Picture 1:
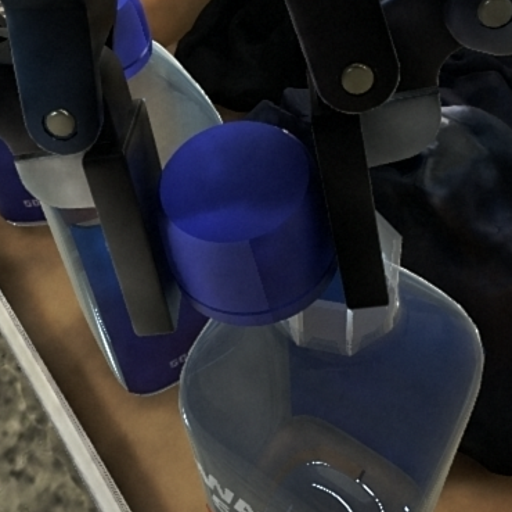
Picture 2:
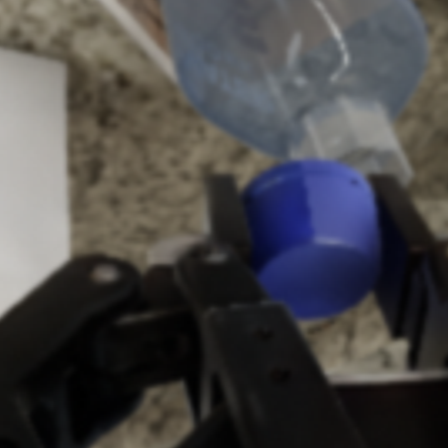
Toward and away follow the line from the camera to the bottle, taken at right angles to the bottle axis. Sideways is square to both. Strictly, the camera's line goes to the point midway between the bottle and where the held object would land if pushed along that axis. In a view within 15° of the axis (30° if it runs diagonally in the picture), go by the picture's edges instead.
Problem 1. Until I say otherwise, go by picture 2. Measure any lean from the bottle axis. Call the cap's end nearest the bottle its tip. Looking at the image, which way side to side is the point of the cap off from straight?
Right
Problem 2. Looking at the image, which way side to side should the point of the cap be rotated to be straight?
Left
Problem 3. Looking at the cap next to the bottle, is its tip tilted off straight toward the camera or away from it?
Its tip is tilted off away from the camera.
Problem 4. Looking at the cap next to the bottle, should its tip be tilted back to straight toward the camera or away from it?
Its tip should be tilted back toward the camera.
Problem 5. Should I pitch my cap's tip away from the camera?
No.
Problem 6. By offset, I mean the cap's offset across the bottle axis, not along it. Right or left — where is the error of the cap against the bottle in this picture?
Left
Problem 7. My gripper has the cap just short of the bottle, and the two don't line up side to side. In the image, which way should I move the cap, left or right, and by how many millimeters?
Right, 14 mm
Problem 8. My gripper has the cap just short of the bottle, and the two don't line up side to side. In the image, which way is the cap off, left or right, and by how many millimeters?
Left, 14 mm
